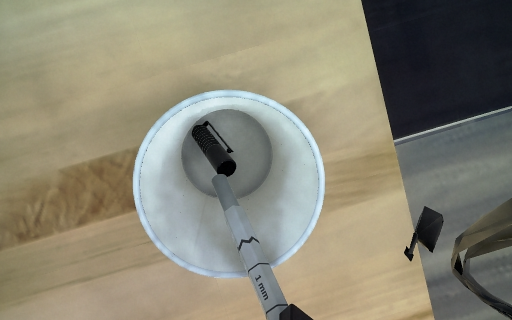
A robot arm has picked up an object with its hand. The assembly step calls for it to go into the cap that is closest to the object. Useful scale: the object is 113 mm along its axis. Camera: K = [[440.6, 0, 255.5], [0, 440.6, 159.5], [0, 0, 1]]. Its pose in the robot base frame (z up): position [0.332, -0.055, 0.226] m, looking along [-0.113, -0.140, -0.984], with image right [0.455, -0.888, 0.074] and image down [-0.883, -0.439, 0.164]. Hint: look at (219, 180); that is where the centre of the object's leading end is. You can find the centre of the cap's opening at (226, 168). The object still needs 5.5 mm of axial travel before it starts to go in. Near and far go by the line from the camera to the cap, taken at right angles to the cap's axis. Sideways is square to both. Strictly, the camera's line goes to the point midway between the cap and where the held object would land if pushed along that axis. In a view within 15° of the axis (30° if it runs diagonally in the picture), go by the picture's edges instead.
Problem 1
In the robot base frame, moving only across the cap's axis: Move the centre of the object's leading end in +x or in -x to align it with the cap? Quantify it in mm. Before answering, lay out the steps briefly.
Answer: Move right ≈ 7.3 mm, along [0.87, -0.47, -0.11]
Move away from the camera ≈ 1.3 mm, along [-0.46, -0.72, -0.52]
x: 7.3 × 0.87 + 1.3 × -0.46 = 5.8 mm
Answer: +x, 5.8 mm

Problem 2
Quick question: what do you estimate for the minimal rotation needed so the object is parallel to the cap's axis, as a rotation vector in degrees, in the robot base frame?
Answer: [1, 7, 4]

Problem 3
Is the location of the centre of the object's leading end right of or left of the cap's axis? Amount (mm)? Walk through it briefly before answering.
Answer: Leading end at (219, 180), cap at (226, 168)
Gap along the axis ≈ 5.5 mm
Pushed straight in, it lands at (215, 174)
Its miss has a component of 12.8 px left
Scale that way ≈ 1.75 px/mm
Offset = 12.8 / 1.75 = 7.3 mm
Answer: Left, 7.3 mm

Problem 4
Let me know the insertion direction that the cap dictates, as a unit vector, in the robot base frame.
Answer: [0.16, 0.51, -0.85]

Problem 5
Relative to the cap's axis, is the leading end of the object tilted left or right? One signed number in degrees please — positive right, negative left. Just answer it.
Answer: 8

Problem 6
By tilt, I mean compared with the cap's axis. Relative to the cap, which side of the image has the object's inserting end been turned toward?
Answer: Right

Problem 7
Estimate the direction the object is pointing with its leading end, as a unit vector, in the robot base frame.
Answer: [0.30, 0.47, -0.83]

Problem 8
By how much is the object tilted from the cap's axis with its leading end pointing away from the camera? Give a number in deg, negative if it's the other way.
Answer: -3

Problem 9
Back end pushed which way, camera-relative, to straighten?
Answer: Toward the camera.

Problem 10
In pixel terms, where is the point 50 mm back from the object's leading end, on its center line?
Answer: (248, 246)

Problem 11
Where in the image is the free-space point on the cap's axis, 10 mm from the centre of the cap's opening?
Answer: (233, 178)

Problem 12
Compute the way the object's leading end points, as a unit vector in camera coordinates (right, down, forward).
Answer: [-0.34, -0.61, 0.72]

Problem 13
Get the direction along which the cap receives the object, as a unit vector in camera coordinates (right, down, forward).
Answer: [-0.44, -0.51, 0.74]

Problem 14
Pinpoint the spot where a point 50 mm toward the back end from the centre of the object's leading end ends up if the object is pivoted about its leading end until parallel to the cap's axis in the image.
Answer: (258, 236)
